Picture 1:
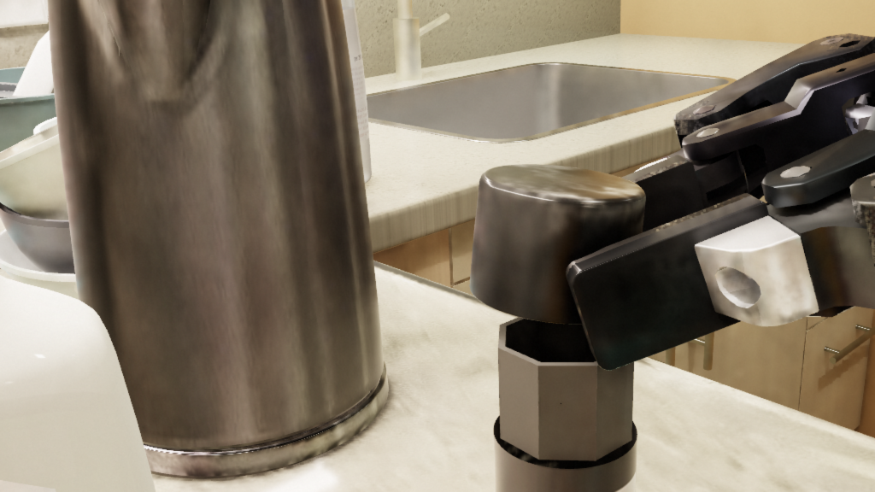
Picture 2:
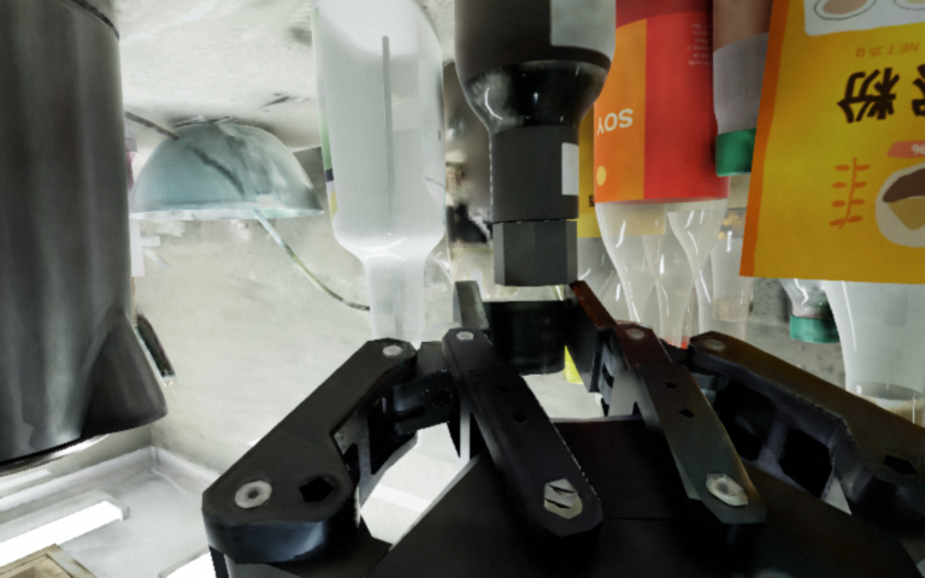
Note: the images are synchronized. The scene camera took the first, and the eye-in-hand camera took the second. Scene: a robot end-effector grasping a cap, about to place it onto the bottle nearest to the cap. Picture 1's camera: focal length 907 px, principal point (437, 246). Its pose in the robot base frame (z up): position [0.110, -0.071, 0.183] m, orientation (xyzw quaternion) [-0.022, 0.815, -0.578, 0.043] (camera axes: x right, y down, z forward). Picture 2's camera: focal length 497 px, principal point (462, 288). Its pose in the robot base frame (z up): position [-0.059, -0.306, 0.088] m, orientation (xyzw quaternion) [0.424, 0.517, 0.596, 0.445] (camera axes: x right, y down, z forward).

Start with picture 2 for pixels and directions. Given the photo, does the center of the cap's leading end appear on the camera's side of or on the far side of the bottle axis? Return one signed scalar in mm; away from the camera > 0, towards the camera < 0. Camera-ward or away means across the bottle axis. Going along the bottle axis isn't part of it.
0
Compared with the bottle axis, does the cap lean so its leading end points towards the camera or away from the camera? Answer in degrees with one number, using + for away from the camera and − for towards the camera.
+7
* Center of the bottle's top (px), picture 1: (564, 335)
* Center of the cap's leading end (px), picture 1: (550, 295)
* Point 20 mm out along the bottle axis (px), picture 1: (564, 242)
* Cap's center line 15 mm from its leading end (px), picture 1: (558, 225)
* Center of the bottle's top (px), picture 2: (535, 282)
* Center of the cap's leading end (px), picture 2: (516, 300)
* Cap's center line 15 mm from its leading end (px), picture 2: (517, 343)
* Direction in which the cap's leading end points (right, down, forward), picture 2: [-0.02, -1.00, 0.02]
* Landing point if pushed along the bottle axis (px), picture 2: (516, 282)
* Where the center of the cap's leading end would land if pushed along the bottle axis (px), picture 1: (550, 323)
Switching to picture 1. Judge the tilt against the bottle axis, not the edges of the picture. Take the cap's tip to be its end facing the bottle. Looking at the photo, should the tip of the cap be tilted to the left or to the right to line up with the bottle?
To the right.
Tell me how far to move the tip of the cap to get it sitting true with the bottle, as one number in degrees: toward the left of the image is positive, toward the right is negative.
-7°
